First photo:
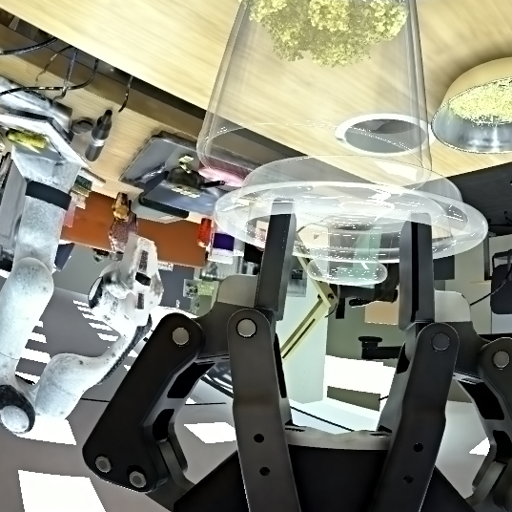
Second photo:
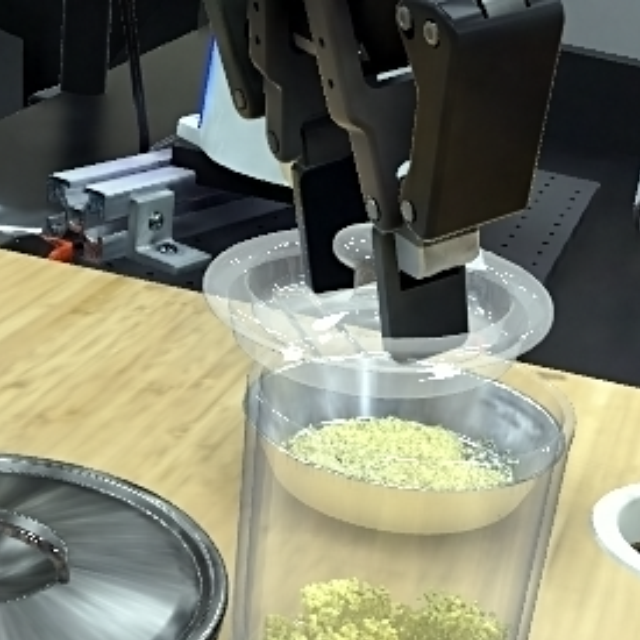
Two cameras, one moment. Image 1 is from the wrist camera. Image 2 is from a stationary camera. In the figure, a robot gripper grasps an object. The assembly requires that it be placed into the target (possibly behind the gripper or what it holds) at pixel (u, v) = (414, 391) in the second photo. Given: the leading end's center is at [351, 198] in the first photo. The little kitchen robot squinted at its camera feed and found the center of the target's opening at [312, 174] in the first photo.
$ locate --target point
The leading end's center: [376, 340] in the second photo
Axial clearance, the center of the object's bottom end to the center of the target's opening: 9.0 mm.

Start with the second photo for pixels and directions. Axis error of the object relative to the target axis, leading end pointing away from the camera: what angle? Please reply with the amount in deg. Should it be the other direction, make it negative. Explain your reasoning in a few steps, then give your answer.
If it were straight, the object would be seen about 69° from end-on
It's seen about 67° from end-on
Its tail end leans 69 - 67 = 2° toward the camera, so its leading end points away from the camera
=> 2

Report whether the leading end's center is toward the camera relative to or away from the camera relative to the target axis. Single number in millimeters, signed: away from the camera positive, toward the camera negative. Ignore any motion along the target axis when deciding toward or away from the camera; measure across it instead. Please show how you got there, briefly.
The second photo: leading end at [376, 340], target at [414, 391]
The first photo: leading end at [351, 198], target at [312, 174]
Let g be the gap along the axis, d the offset away from the second photo's camera, and s the offset to the right in the second photo
s ≈ -11.6 mm
In the second photo it looks 12.0 mm out along the axis: 0.92 g + 0.38 d + 0.01 s = 12.0
In the first photo it looks 14.3 mm across the axis (right is positive): 0.87 d - 0.49 s = 14.3
Solving: g = 9.1 mm, d = 9.9 mm
=> 9.9

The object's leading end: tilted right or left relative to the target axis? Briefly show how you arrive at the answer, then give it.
Leading end at [376, 340]
10 mm back along its center line: [379, 305]
If it were straight, that would be at [381, 304]
The difference has a component of 1.6 px left
At about 3.83 px/mm, that's 1.6 / 3.83 = 0.4 mm
Its tail end leans asin(0.4 / 10) = 2° that way, so its leading end points right
=> Right
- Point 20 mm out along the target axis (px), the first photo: [307, 228]
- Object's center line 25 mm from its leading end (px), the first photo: [346, 269]
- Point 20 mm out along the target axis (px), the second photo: [424, 320]
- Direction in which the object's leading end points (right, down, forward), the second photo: [-0.11, 0.89, 0.43]
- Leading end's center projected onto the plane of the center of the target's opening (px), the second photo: [372, 371]
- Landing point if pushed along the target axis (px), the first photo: [353, 174]
